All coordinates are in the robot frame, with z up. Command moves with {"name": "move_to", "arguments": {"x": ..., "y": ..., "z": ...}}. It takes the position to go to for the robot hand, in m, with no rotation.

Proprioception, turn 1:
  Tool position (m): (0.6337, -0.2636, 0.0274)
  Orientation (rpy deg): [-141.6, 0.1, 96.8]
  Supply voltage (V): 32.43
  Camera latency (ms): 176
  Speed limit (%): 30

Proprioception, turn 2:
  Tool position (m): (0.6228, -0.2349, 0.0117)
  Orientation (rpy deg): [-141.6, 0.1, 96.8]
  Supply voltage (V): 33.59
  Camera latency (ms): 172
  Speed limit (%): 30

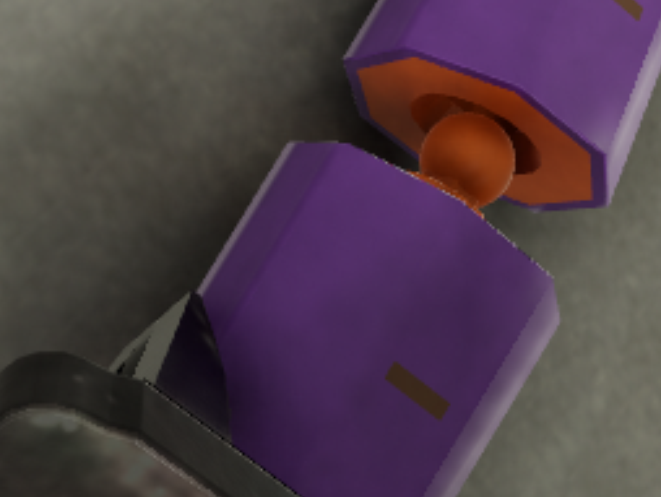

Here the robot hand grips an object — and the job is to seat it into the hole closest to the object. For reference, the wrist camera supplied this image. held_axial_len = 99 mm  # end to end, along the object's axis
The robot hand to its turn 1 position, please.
{"name": "move_to", "arguments": {"x": 0.6337, "y": -0.2636, "z": 0.0274}}

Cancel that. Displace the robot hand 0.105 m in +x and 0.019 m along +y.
{"name": "move_to", "arguments": {"x": 0.7278, "y": -0.2159, "z": 0.0117}}

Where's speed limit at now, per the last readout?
30%
